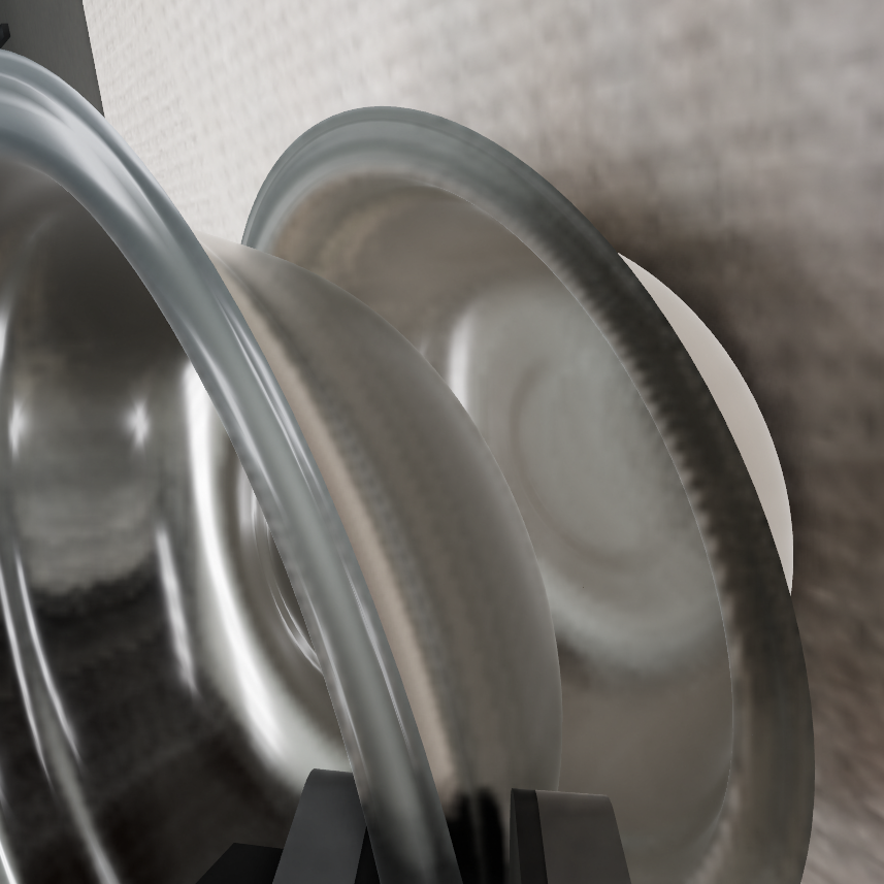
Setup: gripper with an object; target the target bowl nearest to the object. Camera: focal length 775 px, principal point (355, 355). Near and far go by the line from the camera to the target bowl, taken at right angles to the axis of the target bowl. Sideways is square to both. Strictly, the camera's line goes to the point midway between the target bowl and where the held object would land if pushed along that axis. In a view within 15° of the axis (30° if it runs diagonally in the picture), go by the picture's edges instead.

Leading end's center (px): (342, 563)
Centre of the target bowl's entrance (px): (398, 534)
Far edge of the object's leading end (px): (238, 604)
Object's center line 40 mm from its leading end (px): (75, 676)
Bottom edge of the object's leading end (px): (437, 811)
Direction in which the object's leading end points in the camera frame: [0.75, -0.15, 0.64]
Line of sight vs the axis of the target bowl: 62°
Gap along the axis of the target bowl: 14 mm
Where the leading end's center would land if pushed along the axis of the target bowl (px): (417, 532)

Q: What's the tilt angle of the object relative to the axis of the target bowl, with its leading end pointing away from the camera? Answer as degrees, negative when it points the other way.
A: 11

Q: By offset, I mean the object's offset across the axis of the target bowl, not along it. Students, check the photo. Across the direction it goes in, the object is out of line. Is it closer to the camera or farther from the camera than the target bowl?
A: Closer

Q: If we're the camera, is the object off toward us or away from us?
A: toward us
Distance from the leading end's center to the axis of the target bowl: 6 mm
